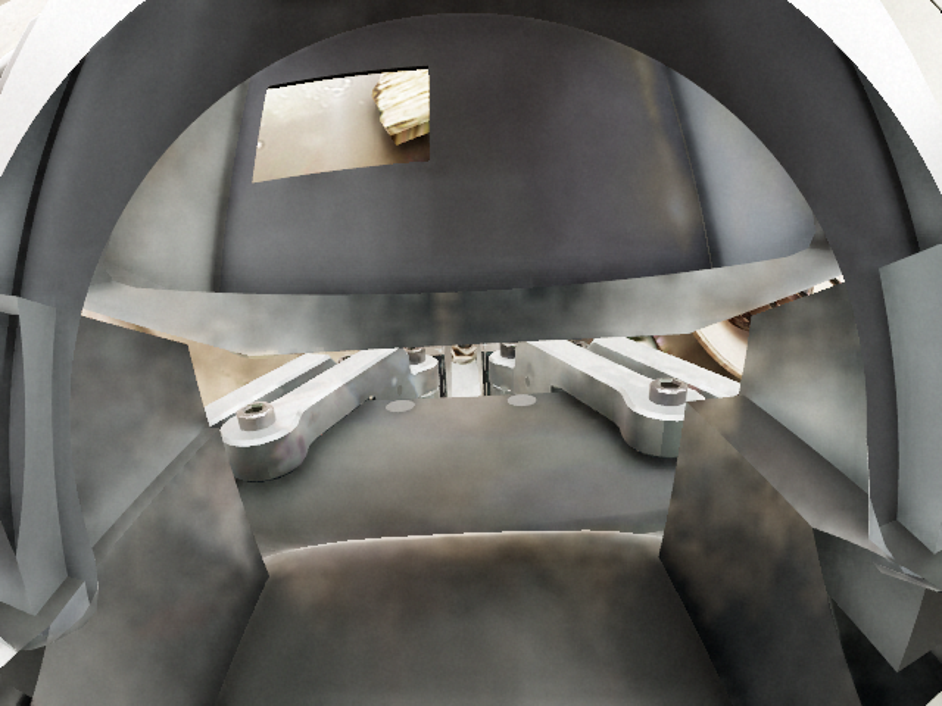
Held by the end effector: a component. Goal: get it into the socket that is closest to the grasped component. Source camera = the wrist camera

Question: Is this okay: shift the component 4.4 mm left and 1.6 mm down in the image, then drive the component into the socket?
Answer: No. That move goes the wrong way. Tilt the component's top 9.4° right and 13.3° up in the image, pivoting on its bottom. Move the component 4.4 mm right and 1.6 mm down in the image. Then guide it straight in.
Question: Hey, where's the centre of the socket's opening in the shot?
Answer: [461, 368]
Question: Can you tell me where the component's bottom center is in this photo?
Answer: [462, 345]
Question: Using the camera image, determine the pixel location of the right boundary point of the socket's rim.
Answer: [483, 370]
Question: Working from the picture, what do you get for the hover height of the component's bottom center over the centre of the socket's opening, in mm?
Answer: 20.6 mm
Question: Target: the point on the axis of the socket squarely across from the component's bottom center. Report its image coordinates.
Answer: [474, 350]
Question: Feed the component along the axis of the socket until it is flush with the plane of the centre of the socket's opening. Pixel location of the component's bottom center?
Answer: [450, 363]
